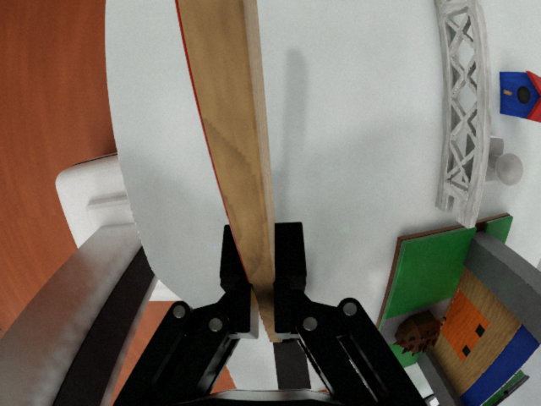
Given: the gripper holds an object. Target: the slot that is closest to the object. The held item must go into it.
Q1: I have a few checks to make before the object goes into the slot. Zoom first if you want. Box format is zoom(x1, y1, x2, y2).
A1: zoom(210, 230, 360, 380)
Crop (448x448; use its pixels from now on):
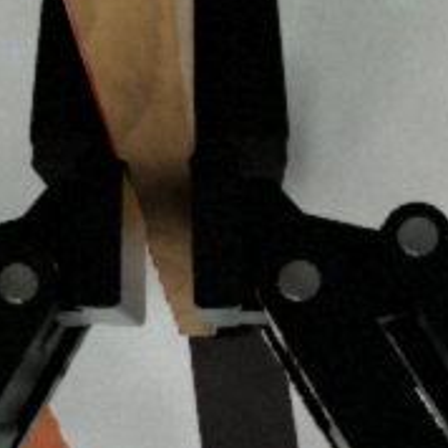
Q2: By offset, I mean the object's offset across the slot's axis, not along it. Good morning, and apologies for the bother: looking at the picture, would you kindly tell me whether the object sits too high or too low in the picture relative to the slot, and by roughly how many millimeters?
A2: Too low, by 1 mm
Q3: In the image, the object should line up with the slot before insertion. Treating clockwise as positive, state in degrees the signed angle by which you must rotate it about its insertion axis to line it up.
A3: -6°
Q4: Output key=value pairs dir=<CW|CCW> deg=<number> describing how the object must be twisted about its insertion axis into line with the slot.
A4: dir=CCW deg=6
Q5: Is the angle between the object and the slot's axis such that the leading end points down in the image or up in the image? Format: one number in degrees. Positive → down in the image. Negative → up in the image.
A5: 3
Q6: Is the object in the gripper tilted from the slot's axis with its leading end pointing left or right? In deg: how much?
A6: 1° right
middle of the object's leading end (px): (197, 277)
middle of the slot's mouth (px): (224, 272)
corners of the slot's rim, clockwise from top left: (193, 214), (237, 209), (255, 332), (209, 339)
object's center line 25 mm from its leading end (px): (190, 237)
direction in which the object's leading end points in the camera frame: [0.06, 0.68, 0.73]
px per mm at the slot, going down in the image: 4.8
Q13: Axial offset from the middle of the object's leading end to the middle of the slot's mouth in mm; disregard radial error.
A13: Hard to tell when looking along the axis: roughly 0 to 6 mm. A side view would help.
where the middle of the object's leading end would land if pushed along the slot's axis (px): (197, 279)
